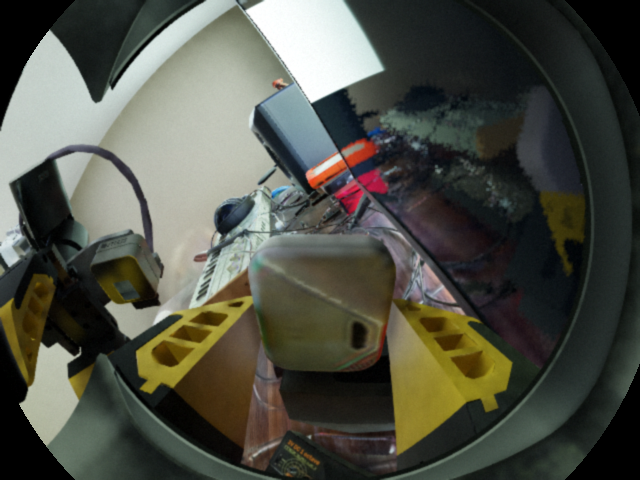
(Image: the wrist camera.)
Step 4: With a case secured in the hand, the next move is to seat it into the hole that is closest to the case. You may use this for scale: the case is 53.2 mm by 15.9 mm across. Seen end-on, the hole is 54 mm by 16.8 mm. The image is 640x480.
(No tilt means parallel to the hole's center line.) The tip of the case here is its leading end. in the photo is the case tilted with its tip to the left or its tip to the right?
right
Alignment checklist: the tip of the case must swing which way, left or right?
left
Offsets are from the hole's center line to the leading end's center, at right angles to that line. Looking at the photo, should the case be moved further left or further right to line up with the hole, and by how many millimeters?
Further right, 31.7 mm
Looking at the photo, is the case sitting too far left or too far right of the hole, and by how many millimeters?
Too far left, 31.7 mm
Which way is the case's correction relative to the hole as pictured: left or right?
Right
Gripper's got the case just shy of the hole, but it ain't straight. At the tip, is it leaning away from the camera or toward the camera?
Toward
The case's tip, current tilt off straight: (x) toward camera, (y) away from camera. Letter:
x
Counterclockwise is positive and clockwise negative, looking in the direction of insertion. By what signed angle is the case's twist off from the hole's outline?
+3°
